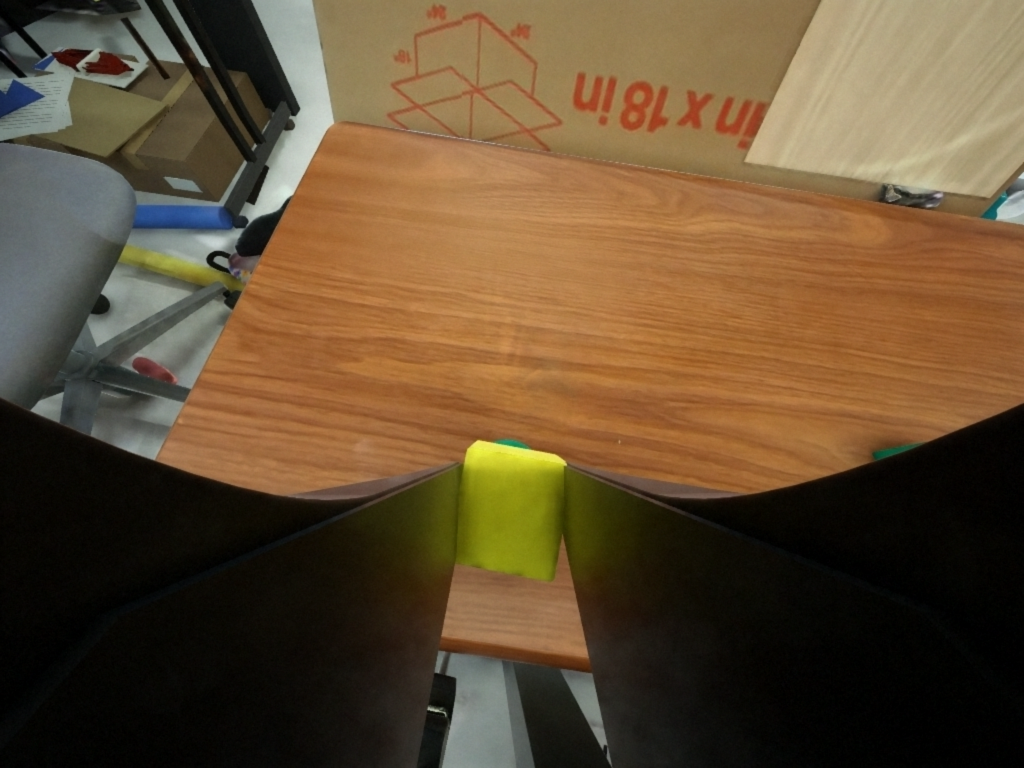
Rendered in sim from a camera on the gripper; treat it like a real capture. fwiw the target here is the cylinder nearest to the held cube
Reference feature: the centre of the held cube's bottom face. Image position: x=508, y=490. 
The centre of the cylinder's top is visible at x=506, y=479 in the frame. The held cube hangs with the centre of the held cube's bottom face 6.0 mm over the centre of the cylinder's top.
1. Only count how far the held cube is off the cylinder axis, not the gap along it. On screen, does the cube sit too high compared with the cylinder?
No
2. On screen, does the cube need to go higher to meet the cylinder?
Yes
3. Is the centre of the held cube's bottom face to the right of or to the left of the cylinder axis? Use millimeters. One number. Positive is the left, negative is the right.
-0.6
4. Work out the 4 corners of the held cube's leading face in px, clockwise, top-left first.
x=476, y=438, x=558, y=454, x=542, y=544, x=458, y=527
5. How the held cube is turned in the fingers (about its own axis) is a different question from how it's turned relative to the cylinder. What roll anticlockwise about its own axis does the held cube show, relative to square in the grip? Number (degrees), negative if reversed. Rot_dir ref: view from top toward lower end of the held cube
-11
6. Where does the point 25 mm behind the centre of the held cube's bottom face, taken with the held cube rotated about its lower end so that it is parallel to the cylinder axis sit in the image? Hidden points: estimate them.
x=513, y=482
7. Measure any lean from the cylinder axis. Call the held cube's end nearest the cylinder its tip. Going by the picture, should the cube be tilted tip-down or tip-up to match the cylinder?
tip-down
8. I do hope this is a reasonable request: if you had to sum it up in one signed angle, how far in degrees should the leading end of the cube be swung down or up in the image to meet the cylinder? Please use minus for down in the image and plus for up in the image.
-17°
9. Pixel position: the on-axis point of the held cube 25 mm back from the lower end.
x=508, y=510
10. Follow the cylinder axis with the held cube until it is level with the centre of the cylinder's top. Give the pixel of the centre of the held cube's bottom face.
x=507, y=492
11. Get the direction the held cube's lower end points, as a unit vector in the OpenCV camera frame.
[-0.01, 0.09, 1.00]
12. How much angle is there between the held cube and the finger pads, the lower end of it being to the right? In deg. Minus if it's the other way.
0
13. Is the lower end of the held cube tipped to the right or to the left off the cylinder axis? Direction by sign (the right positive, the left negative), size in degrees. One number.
+3
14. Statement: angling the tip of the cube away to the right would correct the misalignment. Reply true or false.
false
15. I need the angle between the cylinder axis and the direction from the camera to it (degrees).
7°
